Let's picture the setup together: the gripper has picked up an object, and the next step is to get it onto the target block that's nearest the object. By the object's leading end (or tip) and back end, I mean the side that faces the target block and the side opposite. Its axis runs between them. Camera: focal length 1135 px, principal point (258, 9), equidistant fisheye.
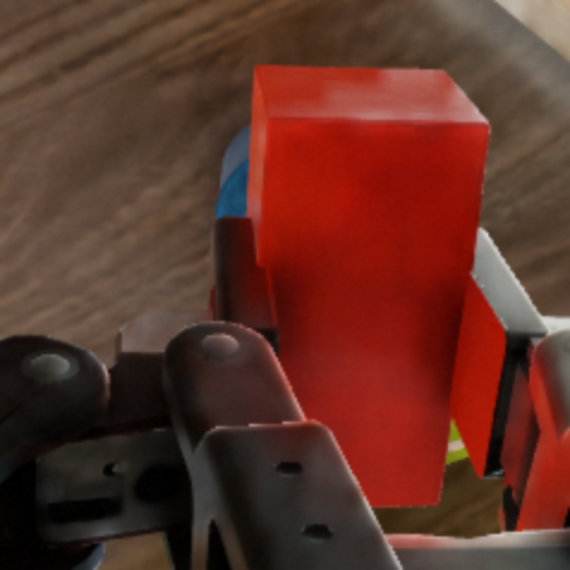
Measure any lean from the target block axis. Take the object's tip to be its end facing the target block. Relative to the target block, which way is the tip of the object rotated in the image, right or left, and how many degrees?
Left, 3.9 degrees
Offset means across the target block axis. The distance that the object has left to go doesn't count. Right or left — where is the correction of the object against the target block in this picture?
Left
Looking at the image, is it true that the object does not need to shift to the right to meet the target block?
Yes
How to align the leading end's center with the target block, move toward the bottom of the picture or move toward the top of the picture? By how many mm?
Down, 8 mm
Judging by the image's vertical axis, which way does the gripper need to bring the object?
Down
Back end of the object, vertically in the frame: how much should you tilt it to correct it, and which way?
9.5°, up
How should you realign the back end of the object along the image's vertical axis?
Tilt it up
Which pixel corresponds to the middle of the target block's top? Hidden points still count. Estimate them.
(284, 217)
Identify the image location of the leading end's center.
(335, 247)
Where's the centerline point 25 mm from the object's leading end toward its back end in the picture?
(360, 317)
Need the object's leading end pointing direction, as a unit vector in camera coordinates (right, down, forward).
[-0.07, -0.20, 0.98]
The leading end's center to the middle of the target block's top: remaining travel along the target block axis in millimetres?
Can't tell exactly from nearly end-on: roughly 46 to 71 mm. A look from the side would help.
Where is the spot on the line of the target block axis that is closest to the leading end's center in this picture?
(294, 298)
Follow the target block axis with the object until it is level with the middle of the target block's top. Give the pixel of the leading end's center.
(315, 179)
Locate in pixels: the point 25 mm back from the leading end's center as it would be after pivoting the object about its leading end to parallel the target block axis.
(348, 290)
